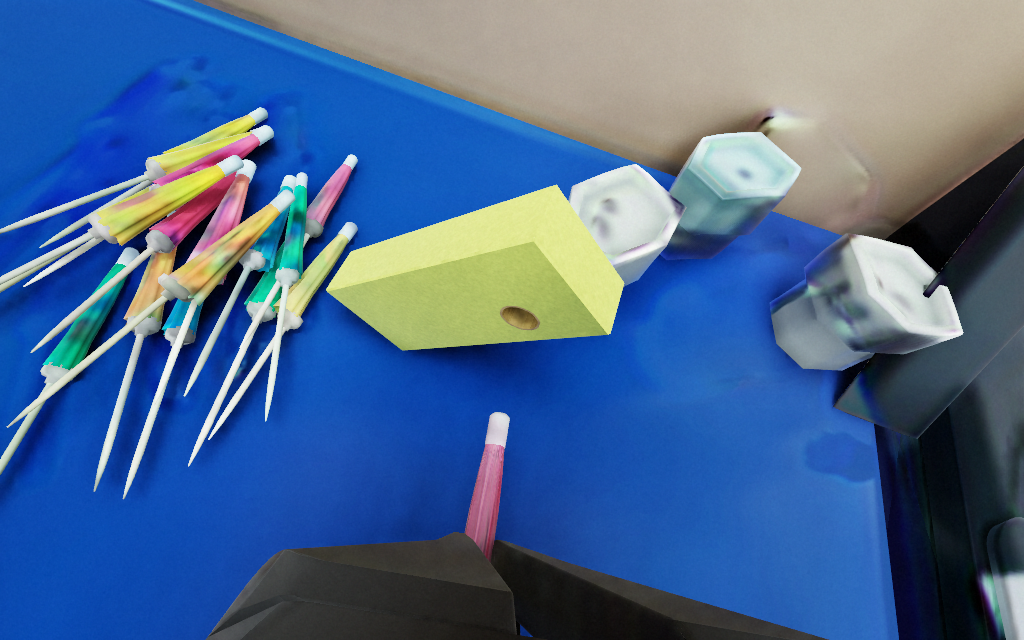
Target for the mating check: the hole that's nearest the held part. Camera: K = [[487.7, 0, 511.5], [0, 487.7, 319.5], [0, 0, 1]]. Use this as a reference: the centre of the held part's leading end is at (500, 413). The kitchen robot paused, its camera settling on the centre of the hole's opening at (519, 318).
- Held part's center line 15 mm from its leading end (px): (489, 474)
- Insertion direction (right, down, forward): [0.32, -0.81, 0.49]
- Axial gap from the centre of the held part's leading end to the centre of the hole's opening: 29.1 mm
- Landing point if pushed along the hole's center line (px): (535, 319)
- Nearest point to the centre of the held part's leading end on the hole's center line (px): (483, 410)
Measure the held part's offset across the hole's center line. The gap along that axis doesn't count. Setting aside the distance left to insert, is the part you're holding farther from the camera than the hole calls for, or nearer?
Nearer
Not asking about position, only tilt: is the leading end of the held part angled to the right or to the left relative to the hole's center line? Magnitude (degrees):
10° left
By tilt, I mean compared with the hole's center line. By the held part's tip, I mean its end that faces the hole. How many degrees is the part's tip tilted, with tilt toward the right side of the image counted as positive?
-10°
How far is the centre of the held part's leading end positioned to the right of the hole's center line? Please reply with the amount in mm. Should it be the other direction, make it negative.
4.3
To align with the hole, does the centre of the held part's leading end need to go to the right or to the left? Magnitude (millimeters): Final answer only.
4.3 mm left
